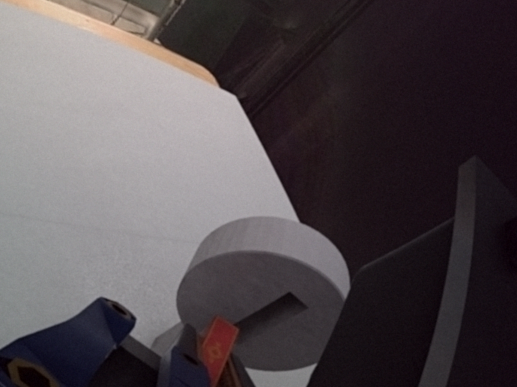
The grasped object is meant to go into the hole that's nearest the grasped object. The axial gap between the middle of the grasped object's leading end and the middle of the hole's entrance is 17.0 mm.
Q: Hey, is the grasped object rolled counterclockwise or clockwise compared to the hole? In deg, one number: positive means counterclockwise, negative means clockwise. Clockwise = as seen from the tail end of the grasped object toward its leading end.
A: 12

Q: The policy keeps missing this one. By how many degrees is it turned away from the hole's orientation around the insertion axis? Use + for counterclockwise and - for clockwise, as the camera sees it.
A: 12°

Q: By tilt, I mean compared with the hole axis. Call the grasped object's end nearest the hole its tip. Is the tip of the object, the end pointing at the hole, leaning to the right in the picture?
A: Yes

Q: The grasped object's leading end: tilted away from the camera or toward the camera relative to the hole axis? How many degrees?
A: Away, 5°

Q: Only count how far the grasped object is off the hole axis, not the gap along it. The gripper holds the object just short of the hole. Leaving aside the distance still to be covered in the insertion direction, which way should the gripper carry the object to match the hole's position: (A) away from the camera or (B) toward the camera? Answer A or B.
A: B

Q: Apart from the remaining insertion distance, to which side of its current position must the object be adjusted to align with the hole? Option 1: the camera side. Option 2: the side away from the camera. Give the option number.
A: 1

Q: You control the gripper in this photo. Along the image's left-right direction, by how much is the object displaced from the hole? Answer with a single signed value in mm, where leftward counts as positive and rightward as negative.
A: +19.9 mm

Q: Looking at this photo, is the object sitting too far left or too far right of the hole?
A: It's sitting too far left.

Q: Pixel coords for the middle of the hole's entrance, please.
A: x=260, y=322

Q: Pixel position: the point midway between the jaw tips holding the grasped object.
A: x=196, y=364

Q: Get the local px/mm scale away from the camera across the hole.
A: 1.5

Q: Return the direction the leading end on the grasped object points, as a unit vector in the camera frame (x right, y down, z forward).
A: [0.38, -0.43, 0.82]

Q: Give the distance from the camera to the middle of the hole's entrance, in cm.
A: 15.7 cm

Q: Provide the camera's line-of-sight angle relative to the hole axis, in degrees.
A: 49°

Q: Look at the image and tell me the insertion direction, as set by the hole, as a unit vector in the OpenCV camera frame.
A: [0.33, -0.52, 0.79]

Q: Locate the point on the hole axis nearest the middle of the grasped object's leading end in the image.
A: x=252, y=353

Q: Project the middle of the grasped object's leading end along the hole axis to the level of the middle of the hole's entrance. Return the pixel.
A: x=213, y=319
